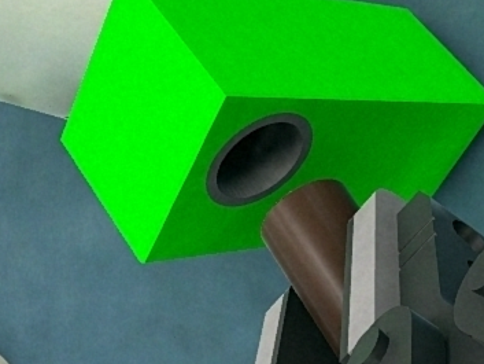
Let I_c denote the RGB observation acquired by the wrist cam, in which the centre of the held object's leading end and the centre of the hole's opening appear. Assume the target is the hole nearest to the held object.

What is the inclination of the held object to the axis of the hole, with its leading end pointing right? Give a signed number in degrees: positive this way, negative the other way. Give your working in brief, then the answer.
Leading end at (303, 212)
10 mm back along its center line: (334, 259)
If it were straight, that would be at (338, 257)
The difference has a component of 4.8 px left
At about 6.45 px/mm, that's 4.8 / 6.45 = 0.7 mm
Its back end leans asin(0.7 / 10) = 4° that way, so its leading end points right
=> +4
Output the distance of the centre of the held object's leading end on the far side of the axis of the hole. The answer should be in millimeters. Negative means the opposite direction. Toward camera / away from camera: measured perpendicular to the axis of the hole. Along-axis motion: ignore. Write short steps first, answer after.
Leading end at (303, 212), hole at (260, 161)
Gap along the axis ≈ 13.2 mm
Pushed straight in, it lands at (260, 157)
Its miss has a component of 3.1 px to the near side
Scale that way ≈ 3.37 px/mm
Offset = 3.1 / 3.37 = 0.9 mm
=> -0.9
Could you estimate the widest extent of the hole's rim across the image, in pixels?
100 px
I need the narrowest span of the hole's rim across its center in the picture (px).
56 px
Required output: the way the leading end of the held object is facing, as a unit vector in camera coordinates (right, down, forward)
[-0.50, -0.77, 0.40]
